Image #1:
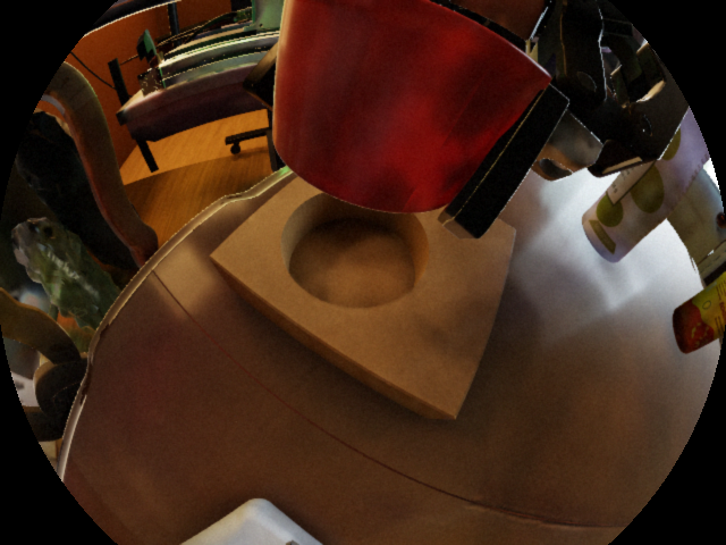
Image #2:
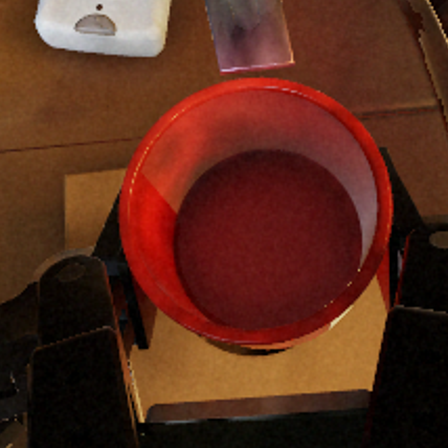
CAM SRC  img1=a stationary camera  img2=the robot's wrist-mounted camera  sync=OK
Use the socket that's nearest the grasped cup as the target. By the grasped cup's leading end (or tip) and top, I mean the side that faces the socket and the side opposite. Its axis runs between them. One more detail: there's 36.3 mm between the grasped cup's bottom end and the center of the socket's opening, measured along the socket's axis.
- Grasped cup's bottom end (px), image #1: [373, 140]
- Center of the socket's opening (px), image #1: [356, 237]
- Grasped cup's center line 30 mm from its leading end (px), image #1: [418, 29]
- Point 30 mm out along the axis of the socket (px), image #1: [364, 166]
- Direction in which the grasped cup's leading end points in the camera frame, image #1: [-0.26, 0.44, 0.86]
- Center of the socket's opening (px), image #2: [252, 263]
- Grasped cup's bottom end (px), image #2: [266, 240]
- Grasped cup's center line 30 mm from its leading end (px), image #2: [254, 206]
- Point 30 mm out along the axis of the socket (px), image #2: [260, 234]
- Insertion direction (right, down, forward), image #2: [-0.04, 0.45, 0.89]
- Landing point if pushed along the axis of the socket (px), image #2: [255, 275]
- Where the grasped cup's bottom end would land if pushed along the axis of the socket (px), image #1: [360, 230]
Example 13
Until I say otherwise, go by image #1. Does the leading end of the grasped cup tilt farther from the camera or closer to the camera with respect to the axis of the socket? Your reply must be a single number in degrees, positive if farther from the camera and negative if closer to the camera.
2
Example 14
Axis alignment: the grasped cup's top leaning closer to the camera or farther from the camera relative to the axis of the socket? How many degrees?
Closer, 2°
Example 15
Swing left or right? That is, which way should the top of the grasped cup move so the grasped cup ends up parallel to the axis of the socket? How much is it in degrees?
Left, 10°
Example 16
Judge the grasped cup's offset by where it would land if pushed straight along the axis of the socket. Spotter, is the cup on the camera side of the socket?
No
